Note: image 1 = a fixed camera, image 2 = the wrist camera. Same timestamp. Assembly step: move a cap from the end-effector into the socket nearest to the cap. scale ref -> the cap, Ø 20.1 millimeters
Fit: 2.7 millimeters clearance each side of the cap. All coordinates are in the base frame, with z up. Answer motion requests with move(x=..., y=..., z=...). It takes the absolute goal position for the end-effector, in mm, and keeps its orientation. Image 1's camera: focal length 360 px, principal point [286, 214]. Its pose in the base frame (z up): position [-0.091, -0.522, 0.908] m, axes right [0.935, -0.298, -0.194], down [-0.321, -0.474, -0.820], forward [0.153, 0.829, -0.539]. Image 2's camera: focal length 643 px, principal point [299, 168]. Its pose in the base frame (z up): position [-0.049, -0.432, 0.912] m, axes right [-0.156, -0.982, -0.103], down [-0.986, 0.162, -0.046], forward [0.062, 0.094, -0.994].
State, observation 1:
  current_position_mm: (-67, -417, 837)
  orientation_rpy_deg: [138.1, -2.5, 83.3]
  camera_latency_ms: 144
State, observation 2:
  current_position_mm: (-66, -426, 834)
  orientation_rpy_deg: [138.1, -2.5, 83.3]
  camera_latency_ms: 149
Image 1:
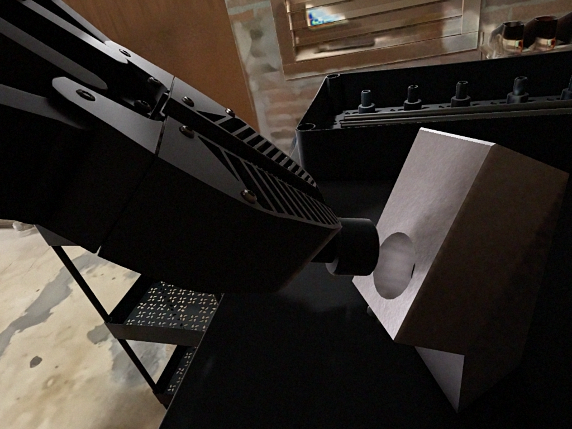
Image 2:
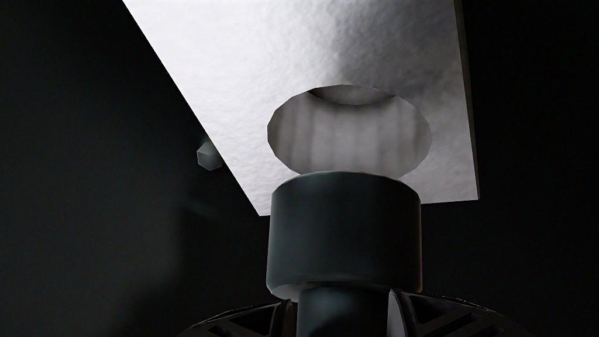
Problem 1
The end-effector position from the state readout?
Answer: (-66, -426, 834)
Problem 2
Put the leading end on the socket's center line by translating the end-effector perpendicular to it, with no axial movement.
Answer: move(x=-69, y=-425, z=830)
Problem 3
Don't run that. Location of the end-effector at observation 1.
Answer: (-67, -417, 837)
